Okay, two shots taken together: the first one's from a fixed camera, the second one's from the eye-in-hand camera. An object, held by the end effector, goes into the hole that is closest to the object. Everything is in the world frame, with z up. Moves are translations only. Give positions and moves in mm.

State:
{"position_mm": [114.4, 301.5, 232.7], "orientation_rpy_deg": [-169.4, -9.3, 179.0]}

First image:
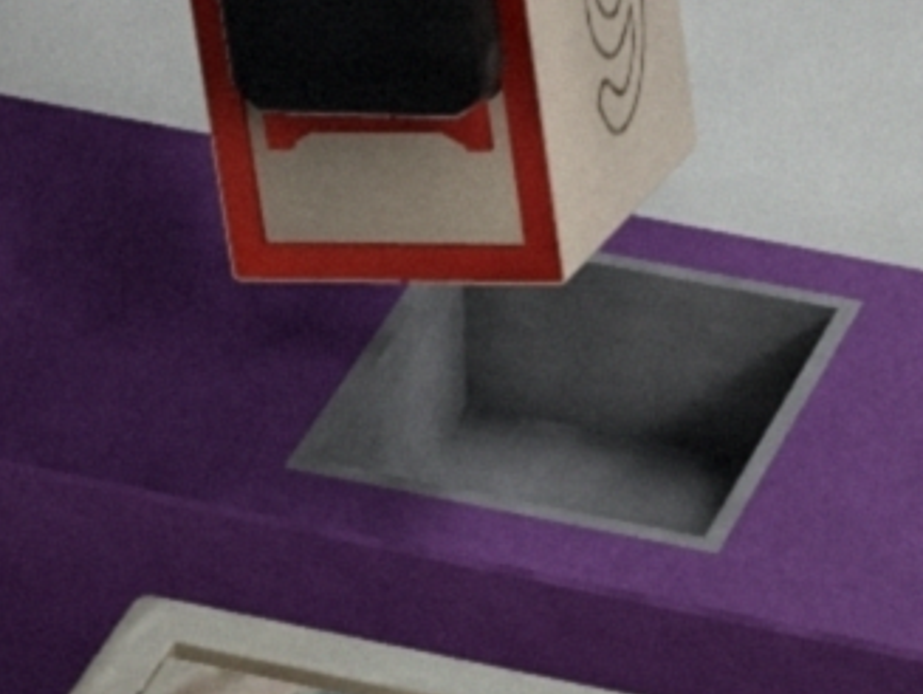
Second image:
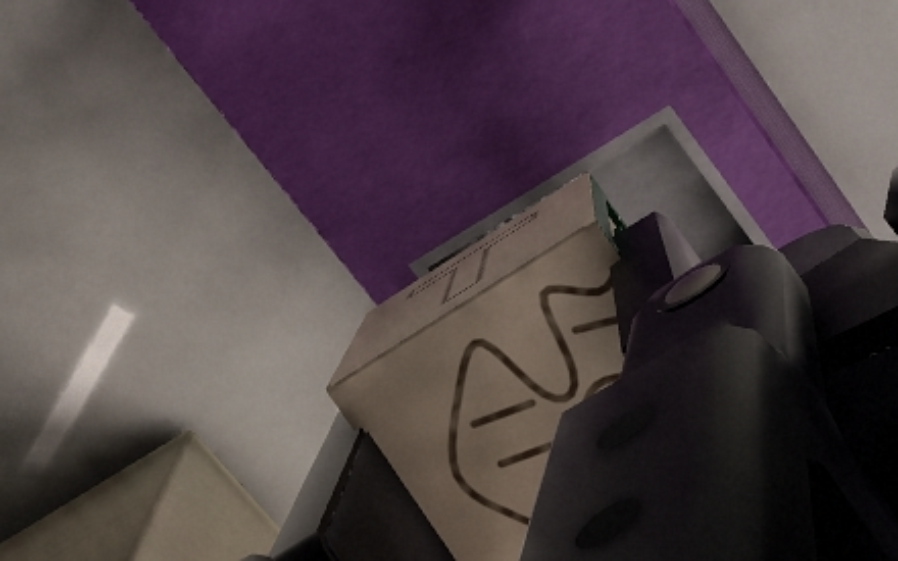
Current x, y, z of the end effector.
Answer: [114.4, 301.5, 232.7]

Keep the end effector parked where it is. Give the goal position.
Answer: [114.4, 301.5, 232.7]
